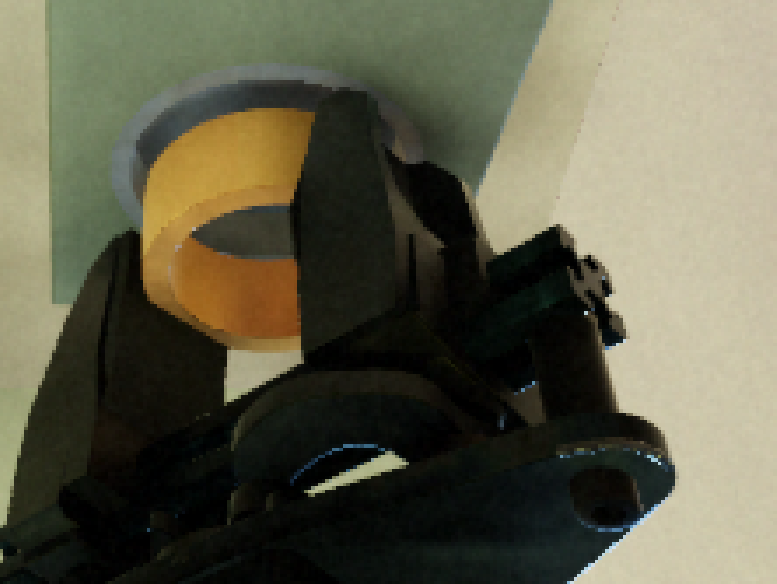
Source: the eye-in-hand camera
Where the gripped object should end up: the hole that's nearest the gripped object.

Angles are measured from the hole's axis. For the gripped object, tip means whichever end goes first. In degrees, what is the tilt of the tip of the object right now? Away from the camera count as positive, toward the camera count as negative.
+3°
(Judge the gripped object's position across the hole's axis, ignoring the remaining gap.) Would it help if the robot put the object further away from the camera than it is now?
No
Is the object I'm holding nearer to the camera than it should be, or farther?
It's farther than it should be.
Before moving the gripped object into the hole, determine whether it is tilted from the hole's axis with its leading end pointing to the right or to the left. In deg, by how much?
Left, 1°
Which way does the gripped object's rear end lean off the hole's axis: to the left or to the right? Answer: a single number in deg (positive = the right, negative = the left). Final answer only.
1
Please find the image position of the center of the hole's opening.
(266, 175)
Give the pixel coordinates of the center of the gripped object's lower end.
(269, 197)
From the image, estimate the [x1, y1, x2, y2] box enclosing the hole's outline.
[130, 80, 405, 256]
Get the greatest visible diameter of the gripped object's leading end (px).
250 px
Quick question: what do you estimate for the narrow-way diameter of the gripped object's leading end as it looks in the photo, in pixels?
166 px
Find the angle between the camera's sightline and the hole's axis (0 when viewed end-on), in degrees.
50°
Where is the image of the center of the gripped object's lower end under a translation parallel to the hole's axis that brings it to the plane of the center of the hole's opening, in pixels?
(268, 185)
